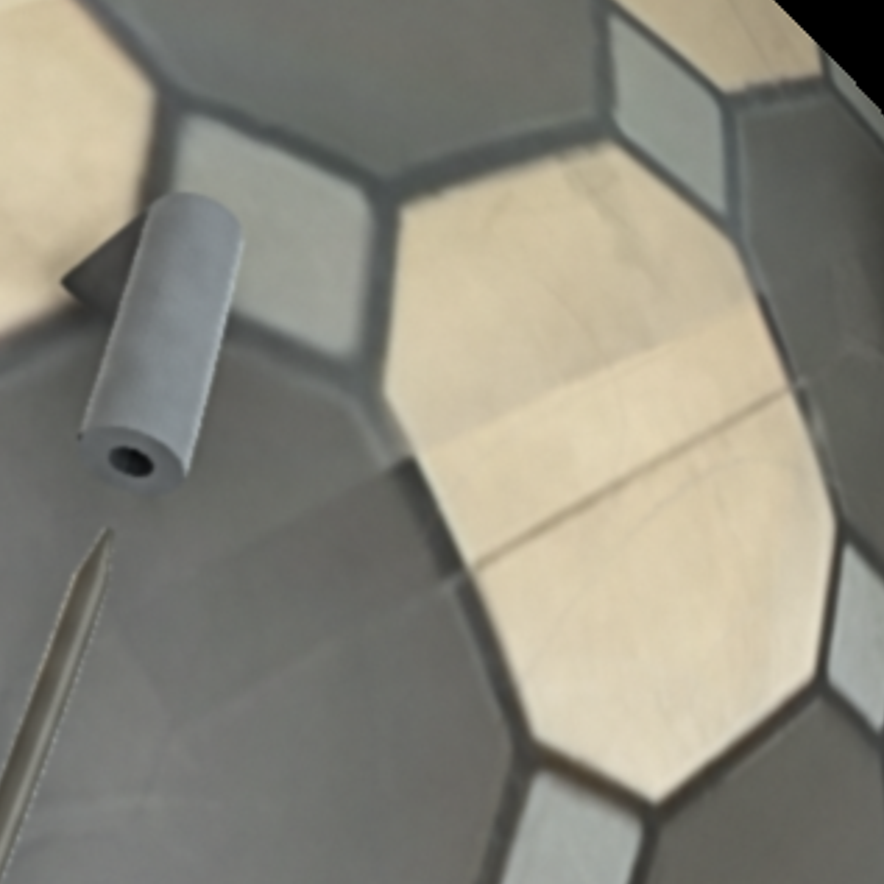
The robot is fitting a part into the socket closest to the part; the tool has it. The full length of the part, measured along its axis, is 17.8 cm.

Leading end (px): (108,531)
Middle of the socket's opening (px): (130,462)
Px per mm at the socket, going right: 8.4
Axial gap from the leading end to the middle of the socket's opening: 7.8 mm
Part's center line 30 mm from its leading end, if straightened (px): (42,738)
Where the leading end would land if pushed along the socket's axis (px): (123,484)

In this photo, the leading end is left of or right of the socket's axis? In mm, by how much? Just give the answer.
Left, 0.1 mm

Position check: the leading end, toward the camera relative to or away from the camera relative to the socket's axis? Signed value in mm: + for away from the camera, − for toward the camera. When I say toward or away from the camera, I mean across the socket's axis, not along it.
5.2

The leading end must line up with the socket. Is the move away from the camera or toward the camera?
Toward

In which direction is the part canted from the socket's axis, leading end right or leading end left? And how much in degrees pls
Right, 1°

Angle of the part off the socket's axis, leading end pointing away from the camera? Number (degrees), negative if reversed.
-2
